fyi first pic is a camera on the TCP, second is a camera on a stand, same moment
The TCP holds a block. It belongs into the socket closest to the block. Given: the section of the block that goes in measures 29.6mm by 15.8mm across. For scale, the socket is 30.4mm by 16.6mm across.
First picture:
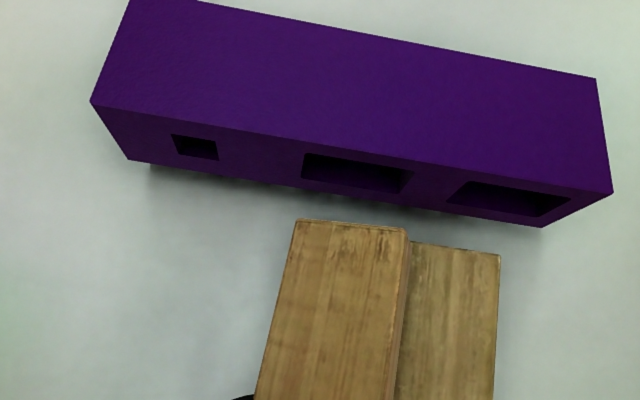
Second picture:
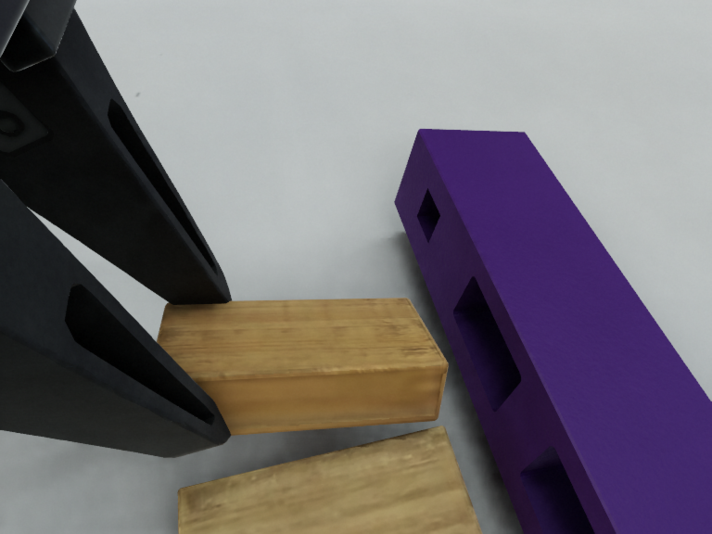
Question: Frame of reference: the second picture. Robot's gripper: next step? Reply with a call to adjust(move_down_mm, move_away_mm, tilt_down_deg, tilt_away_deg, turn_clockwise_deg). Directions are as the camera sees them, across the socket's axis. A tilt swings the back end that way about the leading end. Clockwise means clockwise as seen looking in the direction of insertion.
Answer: adjust(-1.5, 0.6, 3, -4, 24)

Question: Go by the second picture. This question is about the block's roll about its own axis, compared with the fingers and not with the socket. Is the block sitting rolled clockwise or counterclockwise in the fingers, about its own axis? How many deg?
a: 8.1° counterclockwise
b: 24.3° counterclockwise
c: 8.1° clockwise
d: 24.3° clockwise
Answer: b
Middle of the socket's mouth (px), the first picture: [355, 174]
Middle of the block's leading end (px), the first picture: [355, 231]
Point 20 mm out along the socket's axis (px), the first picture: [348, 242]
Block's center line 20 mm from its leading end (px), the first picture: [341, 305]
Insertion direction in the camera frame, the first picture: [0.12, -0.92, 0.37]
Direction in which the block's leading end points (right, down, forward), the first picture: [0.20, -0.91, 0.35]
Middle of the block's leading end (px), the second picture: [423, 354]
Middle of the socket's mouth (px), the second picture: [483, 342]
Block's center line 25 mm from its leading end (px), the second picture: [319, 359]
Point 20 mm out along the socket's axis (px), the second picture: [409, 349]
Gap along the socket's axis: 17 mm
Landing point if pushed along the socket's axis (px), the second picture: [485, 348]
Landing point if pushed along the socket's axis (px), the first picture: [360, 176]
